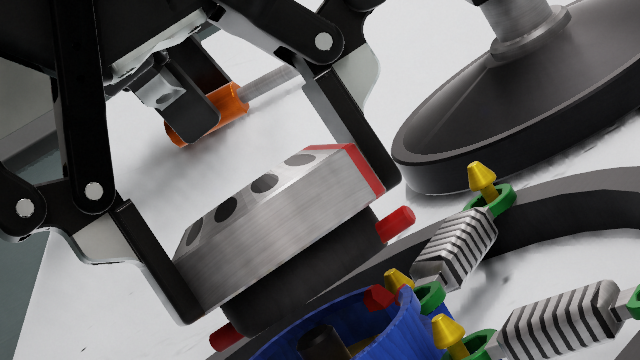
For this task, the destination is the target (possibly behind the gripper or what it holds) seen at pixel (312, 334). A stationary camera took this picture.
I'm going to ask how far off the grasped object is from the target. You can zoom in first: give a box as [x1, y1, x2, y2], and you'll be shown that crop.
[140, 10, 490, 360]
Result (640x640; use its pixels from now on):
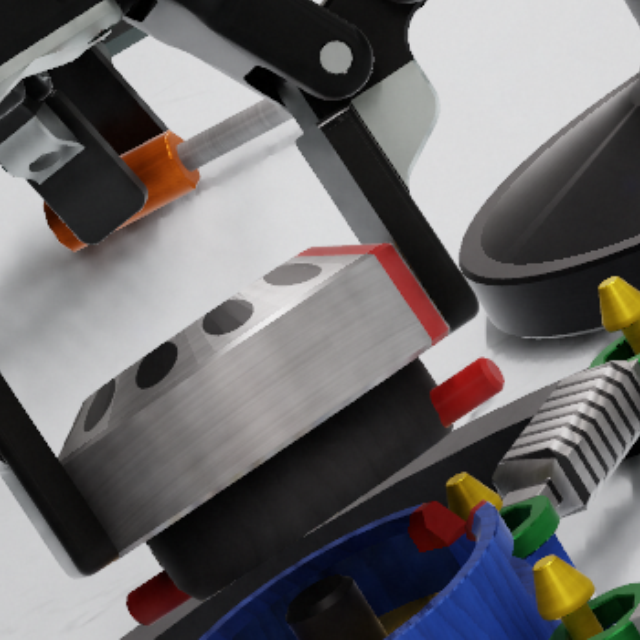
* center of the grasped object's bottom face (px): (327, 515)
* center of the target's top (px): (314, 593)
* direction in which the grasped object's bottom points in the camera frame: [0.56, 0.83, -0.01]
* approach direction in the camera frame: [0.51, 0.83, 0.24]
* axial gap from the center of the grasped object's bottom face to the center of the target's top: 8.4 mm
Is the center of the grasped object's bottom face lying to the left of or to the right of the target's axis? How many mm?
7.8 mm right
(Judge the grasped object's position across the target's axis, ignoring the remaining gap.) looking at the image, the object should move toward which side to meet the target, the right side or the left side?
the left side
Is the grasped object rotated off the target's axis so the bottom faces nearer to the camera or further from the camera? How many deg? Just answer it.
15° nearer
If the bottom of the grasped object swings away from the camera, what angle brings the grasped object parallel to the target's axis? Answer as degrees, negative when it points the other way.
15
